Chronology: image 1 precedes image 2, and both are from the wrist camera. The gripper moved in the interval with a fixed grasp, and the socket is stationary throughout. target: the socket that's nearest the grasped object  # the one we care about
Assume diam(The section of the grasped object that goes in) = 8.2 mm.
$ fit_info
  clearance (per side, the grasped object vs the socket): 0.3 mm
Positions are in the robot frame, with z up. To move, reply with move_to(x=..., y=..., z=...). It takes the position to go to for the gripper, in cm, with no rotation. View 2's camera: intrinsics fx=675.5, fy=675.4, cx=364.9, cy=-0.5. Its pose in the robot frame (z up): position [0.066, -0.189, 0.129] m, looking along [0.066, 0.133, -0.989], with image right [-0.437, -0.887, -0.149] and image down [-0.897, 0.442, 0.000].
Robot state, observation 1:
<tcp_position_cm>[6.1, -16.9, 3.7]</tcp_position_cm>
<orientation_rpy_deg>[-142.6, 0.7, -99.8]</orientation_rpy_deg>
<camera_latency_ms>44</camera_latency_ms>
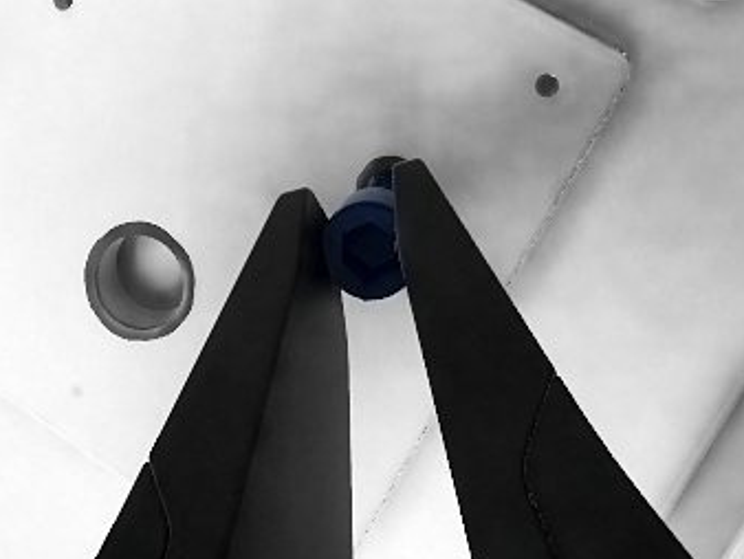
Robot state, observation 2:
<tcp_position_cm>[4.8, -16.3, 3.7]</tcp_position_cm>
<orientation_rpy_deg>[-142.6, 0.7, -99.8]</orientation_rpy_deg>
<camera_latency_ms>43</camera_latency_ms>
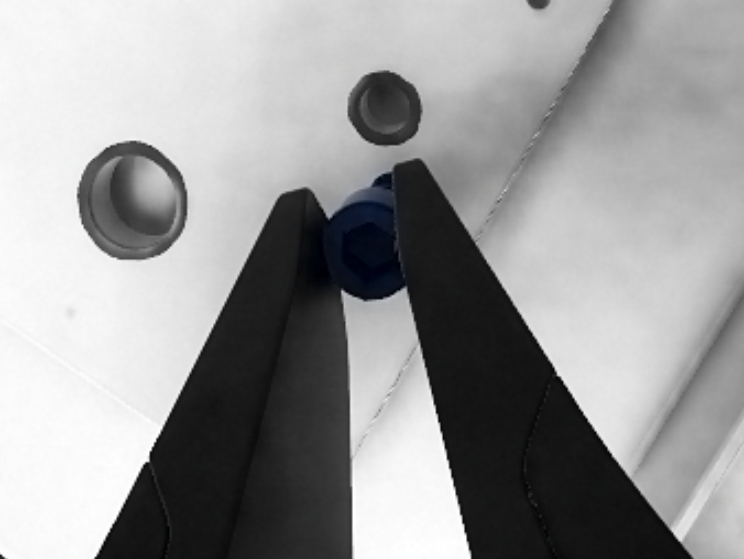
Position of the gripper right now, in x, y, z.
[4.8, -16.3, 3.7]

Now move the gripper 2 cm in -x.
move_to(x=2.8, y=-16.3, z=3.7)

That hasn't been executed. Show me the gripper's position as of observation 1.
[6.1, -16.9, 3.7]

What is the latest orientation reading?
[-142.6, 0.7, -99.8]
